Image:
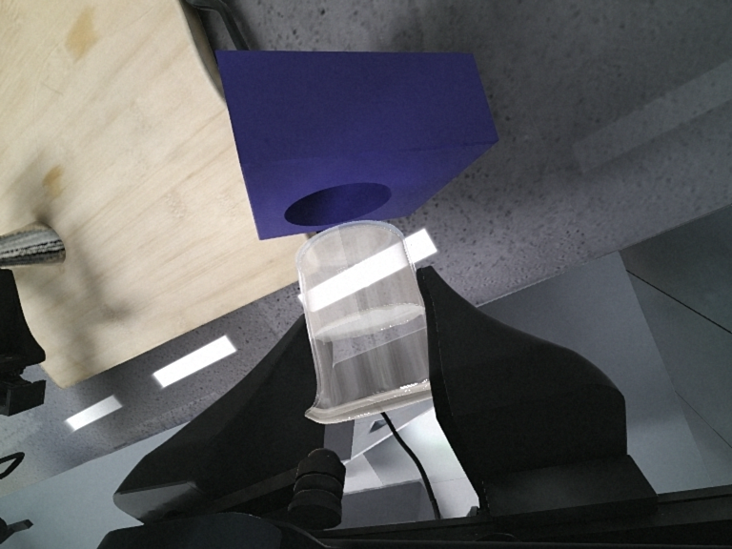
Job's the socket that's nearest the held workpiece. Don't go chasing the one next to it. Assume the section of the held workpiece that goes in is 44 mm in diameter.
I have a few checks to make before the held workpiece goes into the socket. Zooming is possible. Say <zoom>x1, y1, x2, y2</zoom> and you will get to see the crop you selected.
<zoom>190, 140, 560, 510</zoom>
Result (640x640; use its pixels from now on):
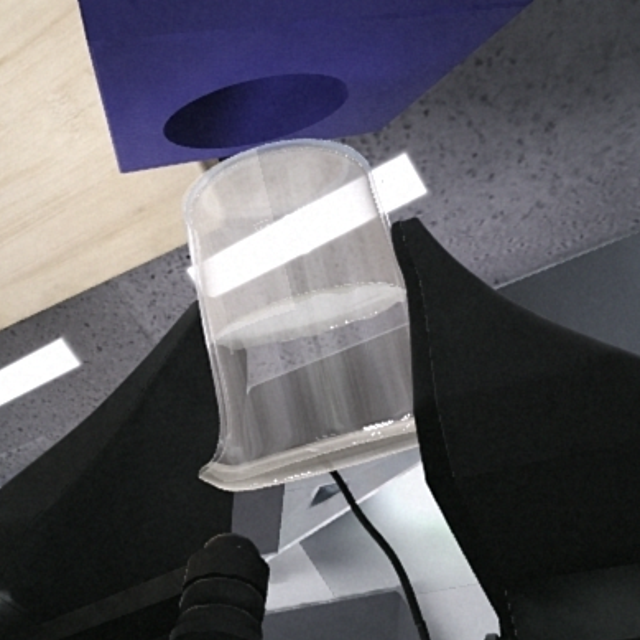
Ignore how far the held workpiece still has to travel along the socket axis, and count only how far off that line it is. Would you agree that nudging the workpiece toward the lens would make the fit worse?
Yes
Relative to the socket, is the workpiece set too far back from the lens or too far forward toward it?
Too far forward toward the lens, 3.5 mm.
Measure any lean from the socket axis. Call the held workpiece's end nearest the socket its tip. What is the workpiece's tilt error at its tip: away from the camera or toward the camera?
The tip is off by 13.8° away from the camera.
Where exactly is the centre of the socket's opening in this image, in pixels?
[258, 116]
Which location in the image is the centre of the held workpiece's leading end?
[275, 181]
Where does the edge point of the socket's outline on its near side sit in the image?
[249, 80]
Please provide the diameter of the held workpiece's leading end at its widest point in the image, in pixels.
174
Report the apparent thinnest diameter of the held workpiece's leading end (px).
75
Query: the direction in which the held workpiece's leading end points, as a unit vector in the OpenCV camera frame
[-0.24, -0.91, 0.33]
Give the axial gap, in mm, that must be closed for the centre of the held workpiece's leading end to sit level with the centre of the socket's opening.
17.1 mm
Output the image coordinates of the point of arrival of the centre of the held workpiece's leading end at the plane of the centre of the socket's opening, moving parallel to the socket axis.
[258, 111]
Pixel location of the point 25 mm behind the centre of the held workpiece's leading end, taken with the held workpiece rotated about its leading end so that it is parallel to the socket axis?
[301, 286]
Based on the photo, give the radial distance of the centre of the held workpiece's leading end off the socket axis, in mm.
3.5
